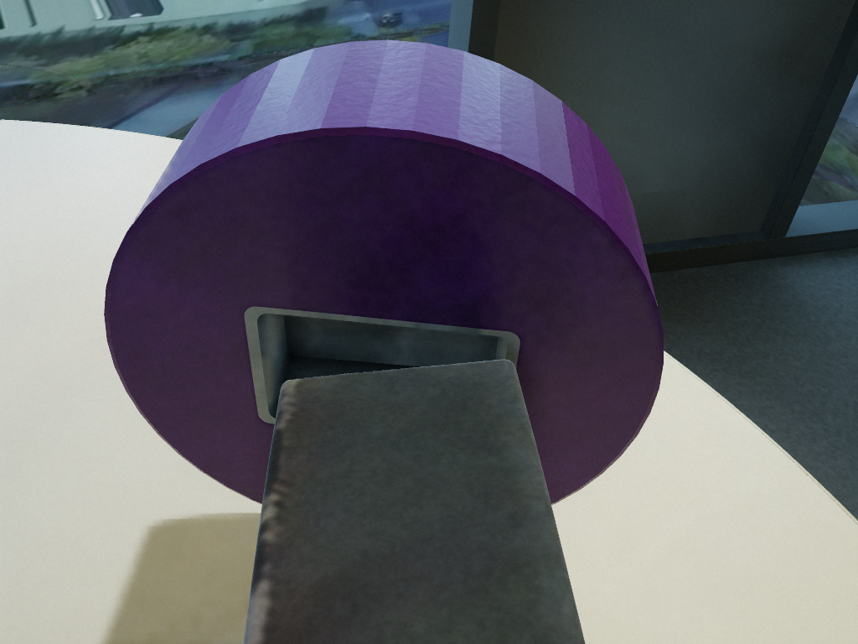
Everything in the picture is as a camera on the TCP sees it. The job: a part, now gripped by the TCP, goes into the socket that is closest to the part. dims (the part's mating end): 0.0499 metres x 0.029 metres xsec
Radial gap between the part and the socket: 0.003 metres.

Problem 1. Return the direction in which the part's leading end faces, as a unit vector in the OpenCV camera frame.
[-0.06, -0.57, 0.82]
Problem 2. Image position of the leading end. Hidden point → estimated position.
(404, 413)
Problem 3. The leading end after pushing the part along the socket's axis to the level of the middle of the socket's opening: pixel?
(408, 374)
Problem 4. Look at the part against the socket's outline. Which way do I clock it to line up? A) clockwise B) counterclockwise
A
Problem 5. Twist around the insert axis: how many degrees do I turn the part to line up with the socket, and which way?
9°, clockwise
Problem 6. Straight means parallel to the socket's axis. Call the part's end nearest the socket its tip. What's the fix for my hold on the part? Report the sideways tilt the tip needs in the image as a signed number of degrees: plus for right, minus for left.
6°
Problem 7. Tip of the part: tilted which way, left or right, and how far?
6° to the left
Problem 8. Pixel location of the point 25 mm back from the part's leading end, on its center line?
(408, 499)
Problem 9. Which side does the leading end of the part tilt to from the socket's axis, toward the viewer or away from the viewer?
Away
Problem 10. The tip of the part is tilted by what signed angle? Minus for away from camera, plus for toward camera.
-7°
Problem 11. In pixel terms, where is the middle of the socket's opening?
(381, 379)
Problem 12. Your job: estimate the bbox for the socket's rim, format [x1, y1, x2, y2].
[256, 312, 510, 438]
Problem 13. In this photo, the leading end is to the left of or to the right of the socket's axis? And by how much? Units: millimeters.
Right, 6.0 mm
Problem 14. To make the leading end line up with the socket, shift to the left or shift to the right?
Left
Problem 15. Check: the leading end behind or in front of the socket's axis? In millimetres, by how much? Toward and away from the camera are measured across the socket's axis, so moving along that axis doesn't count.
In front, 2.8 mm
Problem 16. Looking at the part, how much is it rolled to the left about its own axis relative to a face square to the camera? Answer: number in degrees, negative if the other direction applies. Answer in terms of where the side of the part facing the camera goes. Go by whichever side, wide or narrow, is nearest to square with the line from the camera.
5
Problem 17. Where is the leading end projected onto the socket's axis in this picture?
(376, 418)
